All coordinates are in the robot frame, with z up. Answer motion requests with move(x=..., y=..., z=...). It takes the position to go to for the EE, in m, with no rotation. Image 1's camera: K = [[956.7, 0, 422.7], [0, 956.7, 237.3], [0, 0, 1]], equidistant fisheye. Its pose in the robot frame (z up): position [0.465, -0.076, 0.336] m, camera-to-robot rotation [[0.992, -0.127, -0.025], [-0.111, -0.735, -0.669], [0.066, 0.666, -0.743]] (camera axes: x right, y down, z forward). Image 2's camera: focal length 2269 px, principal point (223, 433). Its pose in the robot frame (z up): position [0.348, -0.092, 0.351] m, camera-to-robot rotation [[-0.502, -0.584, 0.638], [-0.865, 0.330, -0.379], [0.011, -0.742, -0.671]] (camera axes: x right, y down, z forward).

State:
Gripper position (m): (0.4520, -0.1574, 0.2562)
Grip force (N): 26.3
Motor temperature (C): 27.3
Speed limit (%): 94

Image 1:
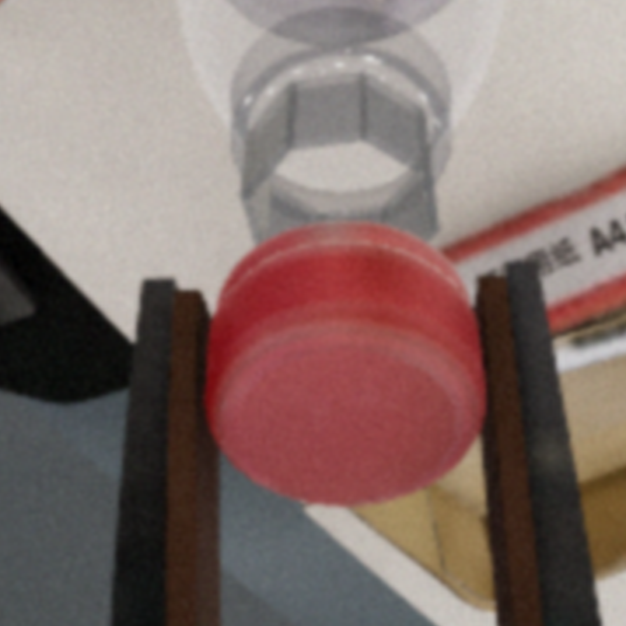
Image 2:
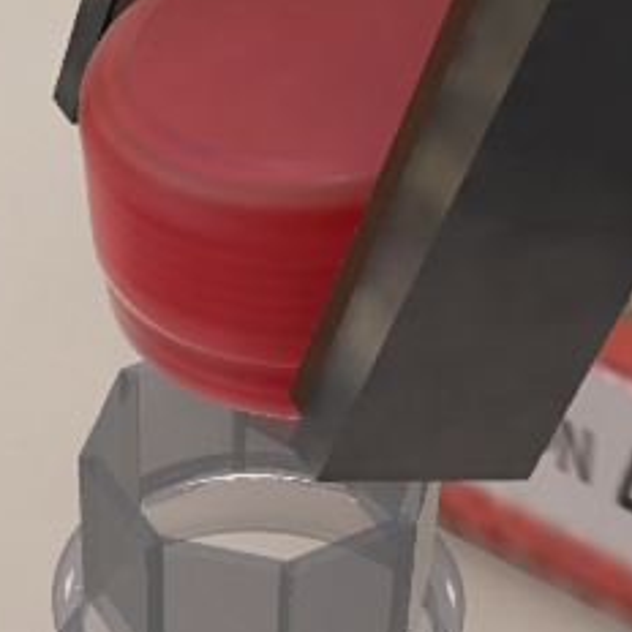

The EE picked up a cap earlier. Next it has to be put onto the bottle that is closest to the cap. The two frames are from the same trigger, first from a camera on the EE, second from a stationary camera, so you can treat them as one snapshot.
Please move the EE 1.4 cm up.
move(x=0.4520, y=-0.1574, z=0.2702)
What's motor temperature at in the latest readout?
27.3 C
